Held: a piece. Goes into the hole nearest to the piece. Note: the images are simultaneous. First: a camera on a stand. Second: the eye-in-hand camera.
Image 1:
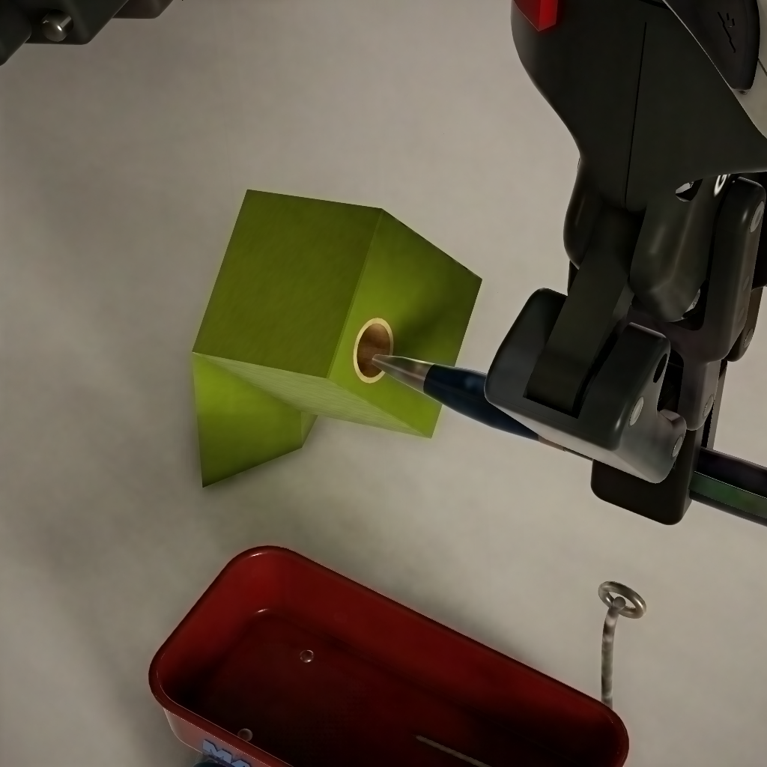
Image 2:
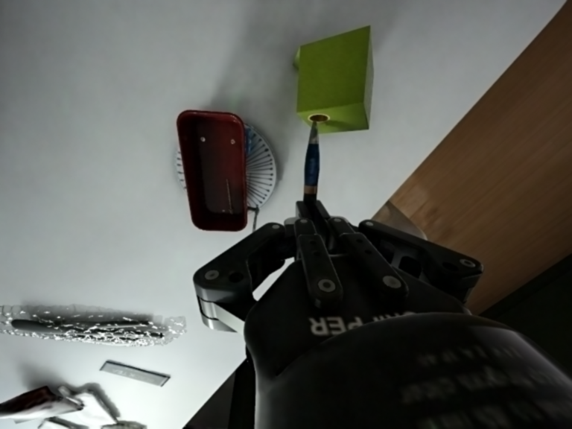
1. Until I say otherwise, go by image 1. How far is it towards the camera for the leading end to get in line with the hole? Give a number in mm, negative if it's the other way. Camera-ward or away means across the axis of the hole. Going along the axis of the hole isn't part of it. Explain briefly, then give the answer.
Image 1: leading end at [374, 359], hole at [373, 350]
Image 2: leading end at [314, 120], hole at [318, 118]
Let g be the gap along the axis, d the offset away from image 1's camera, and s the offset downward in image 1
s ≈ 1.9 mm
In image 1 it looks 0.5 mm out along the axis: 0.81 g + 0.59 d = 0.5
In image 2 it looks -2.5 mm across the axis (right is positive): 0.51 d - 0.86 s = -2.5
Solving: g = 1.9 mm, d = -1.7 mm
So: -1.7
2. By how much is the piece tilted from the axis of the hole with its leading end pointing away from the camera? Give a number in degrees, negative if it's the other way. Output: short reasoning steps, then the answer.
If it were straight, the piece would be seen about 54° from end-on
It's seen about 67° from end-on
Its tail end leans 67 - 54 = 13° farther from the camera, so its leading end points closer to the camera
So: -13
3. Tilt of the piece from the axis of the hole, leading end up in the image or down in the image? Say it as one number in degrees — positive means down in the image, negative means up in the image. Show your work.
Leading end at [374, 359]
50 mm back along its center line: [568, 427]
If it were straight, that would be at [555, 393]
The difference has a component of 31.6 px down in the image
At about 4.52 px/mm, that's 31.6 / 4.52 = 7.0 mm
Its tail end leans asin(7.0 / 50) = 8° that way, so its leading end points up in the image
So: -8
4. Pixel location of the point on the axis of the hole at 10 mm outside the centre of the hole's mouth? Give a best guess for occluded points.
[408, 356]
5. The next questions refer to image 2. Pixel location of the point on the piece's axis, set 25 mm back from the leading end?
[312, 158]
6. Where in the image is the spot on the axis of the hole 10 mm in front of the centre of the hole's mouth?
[317, 133]
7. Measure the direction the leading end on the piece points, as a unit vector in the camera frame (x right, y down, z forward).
[0.02, -0.93, -0.35]
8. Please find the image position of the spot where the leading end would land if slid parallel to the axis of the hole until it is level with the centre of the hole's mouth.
[315, 118]
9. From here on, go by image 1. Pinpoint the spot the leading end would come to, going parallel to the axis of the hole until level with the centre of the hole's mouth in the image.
[367, 358]
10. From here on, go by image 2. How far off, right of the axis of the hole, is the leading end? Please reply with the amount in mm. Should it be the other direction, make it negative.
-2.5
